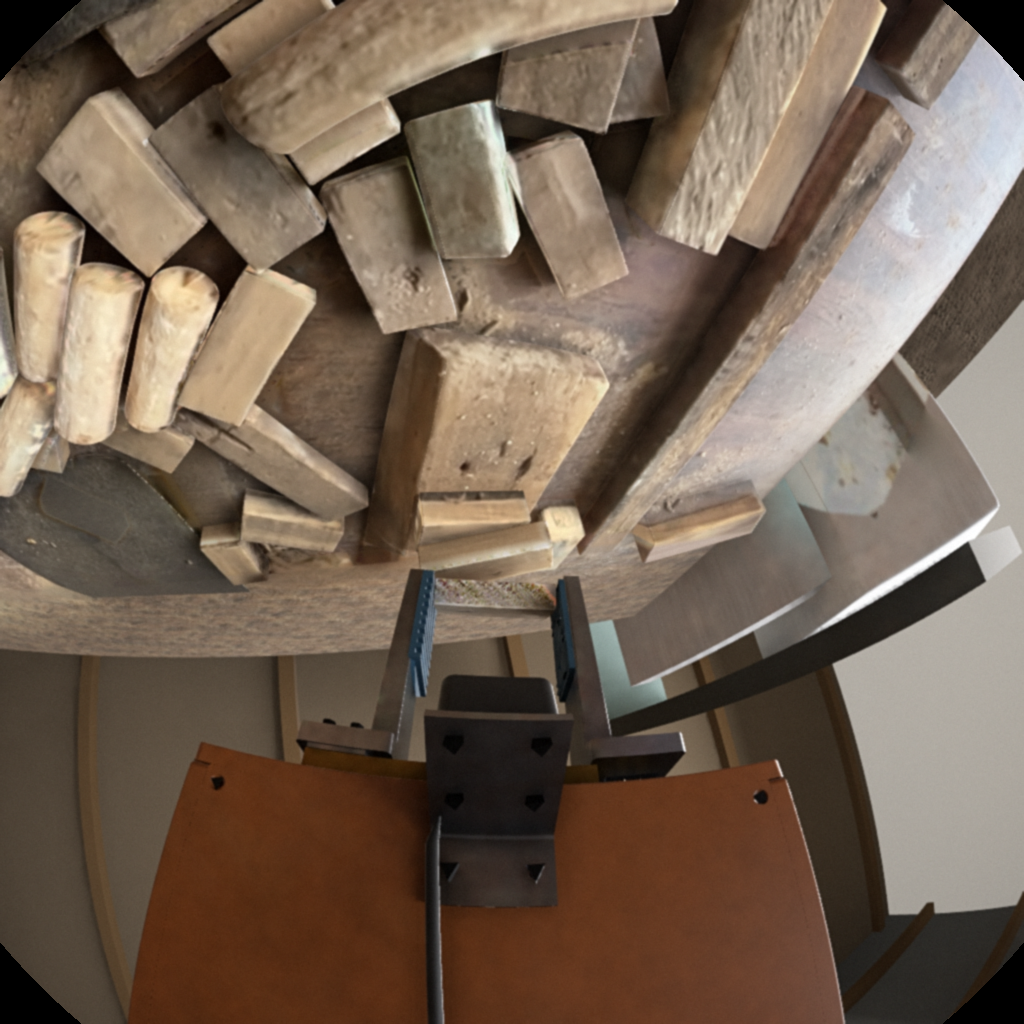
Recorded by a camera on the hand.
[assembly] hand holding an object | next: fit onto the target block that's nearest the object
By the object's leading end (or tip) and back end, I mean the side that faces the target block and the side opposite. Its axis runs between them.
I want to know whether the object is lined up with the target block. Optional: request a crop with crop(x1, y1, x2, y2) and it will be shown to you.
crop(370, 500, 590, 720)
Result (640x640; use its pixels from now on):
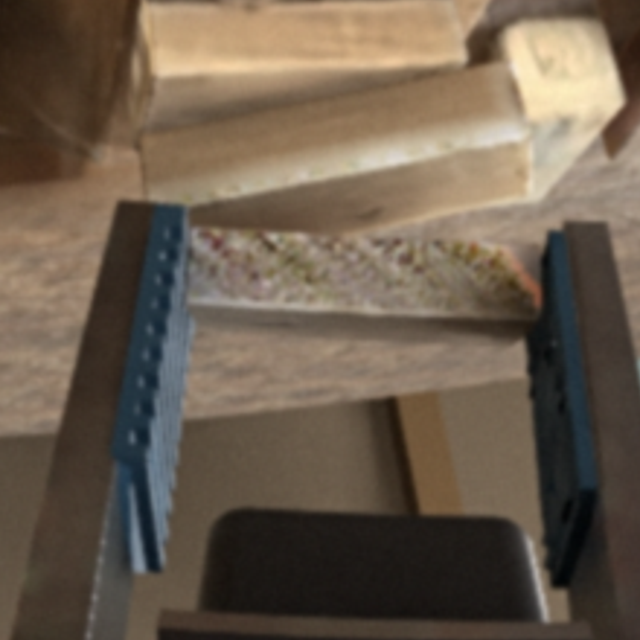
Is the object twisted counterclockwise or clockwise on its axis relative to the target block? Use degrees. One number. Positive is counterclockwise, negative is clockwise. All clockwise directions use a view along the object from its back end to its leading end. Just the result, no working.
-7
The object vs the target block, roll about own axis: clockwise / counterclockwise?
clockwise
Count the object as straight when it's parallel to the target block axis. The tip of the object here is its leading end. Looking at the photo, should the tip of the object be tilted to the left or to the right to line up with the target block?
To the left.
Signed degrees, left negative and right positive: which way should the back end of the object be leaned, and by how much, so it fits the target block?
+14°
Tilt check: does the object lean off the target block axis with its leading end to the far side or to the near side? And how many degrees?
9 deg to the near side
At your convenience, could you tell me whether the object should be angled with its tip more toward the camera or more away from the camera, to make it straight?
Away
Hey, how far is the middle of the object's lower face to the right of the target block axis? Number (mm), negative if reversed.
0
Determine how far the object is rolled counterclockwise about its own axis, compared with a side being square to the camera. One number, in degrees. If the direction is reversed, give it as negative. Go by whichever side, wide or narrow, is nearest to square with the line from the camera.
0
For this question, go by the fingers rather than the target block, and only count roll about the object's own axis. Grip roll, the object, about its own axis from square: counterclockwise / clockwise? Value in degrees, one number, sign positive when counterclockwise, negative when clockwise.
1
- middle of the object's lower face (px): (359, 253)
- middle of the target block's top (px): (349, 207)
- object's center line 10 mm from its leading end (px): (355, 324)
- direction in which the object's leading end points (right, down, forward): [0.04, -0.93, 0.37]
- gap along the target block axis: 7 mm
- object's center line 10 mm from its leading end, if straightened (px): (372, 320)
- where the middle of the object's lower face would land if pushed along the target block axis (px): (349, 204)
